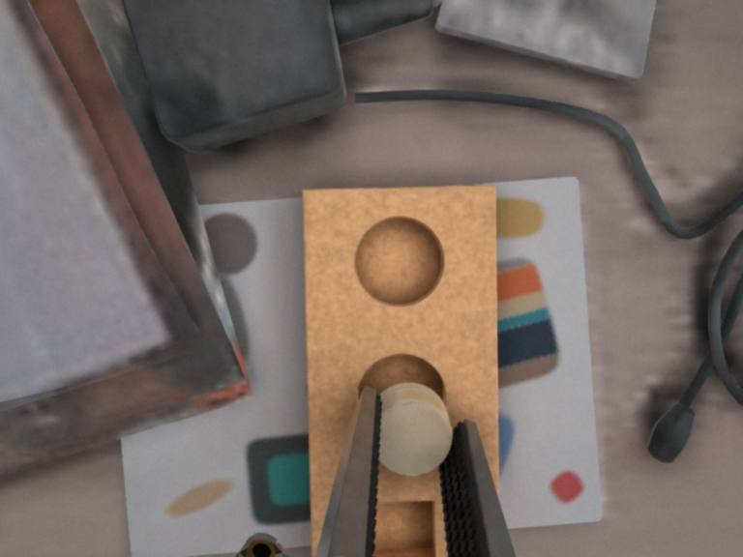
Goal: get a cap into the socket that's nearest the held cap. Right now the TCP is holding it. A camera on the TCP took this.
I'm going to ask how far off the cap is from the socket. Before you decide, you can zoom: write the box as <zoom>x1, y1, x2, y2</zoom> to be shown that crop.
<zoom>350, 350, 550, 550</zoom>
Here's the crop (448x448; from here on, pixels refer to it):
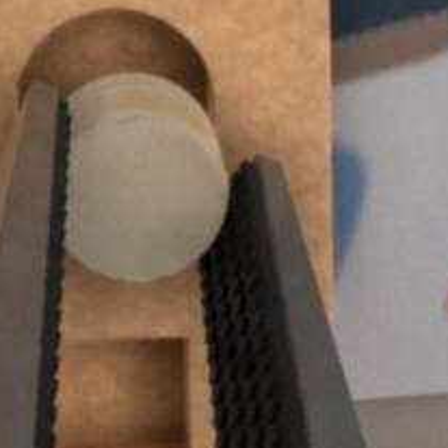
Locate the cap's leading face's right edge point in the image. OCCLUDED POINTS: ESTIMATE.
x=215, y=140
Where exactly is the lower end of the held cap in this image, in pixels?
x=129, y=154
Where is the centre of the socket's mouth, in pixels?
x=115, y=107
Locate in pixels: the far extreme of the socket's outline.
x=131, y=205
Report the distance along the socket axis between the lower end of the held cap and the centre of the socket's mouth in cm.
Hard to tell from nearly end-on: roughly 0.00 to 2.20 cm. A look from the side would settle it.
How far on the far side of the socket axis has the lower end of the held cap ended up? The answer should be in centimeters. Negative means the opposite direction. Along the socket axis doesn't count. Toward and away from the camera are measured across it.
+0.75
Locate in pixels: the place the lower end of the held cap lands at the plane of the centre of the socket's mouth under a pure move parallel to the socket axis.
x=128, y=148
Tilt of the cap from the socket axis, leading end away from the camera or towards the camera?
Towards
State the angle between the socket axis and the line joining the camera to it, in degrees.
15 degrees
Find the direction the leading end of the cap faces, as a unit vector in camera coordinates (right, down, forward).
[-0.03, -0.17, 0.99]
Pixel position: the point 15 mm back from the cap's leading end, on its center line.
x=137, y=194
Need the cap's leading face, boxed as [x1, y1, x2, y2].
[41, 71, 216, 236]
